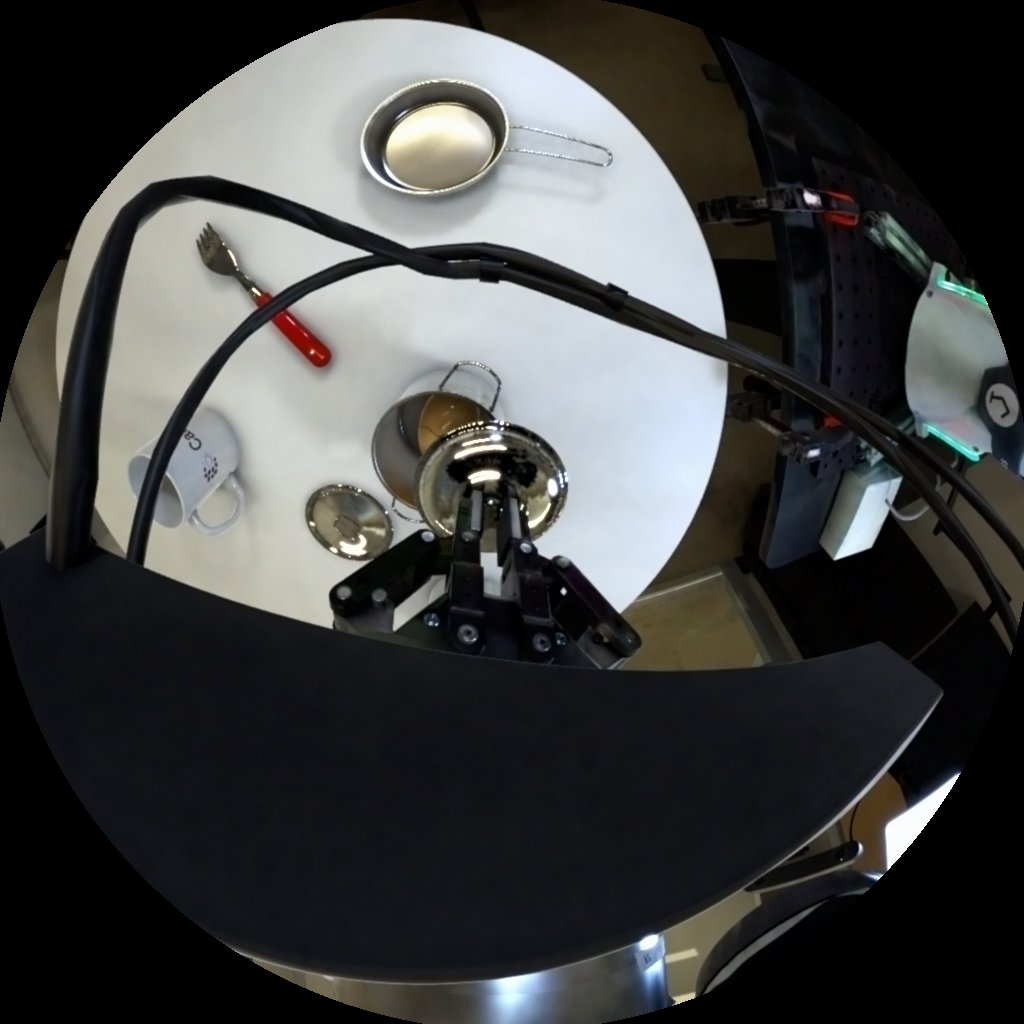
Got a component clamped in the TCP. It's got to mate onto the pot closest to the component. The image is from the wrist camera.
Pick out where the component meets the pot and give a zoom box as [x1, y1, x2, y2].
[310, 220, 760, 670]
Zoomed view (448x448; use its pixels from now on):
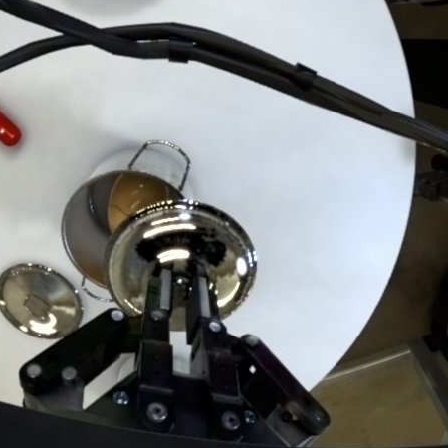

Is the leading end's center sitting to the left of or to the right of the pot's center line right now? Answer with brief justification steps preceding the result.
Leading end at (179, 272), pot at (128, 237)
Gap along the axis ≈ 28.7 mm
Pushed straight on, it lands at (179, 249)
Its miss has a component of 52.8 px to the right
Scale that way ≈ 1.48 px/mm
Offset = 52.8 / 1.48 = 35.7 mm
=> right

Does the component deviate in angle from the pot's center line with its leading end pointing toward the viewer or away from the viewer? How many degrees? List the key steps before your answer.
If it were straight, the component would be seen about 33° from end-on
It's seen about 33° from end-on
Its tail end leans 33 - 33 = 0°
=> 0 degrees

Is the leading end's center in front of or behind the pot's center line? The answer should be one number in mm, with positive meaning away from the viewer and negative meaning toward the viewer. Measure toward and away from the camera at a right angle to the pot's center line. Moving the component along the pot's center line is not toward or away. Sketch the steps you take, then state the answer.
Leading end at (179, 272), pot at (128, 237)
Gap along the axis ≈ 28.7 mm
Pushed straight on, it lands at (179, 249)
Its miss has a component of 4.8 px away from the viewer
Scale that way ≈ 1.3 px/mm
Offset = 4.8 / 1.3 = 3.7 mm
=> 3.7
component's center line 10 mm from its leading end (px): (179, 282)
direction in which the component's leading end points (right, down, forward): [-0.05, -0.58, 0.81]
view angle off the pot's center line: 29 degrees
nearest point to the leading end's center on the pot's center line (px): (122, 260)
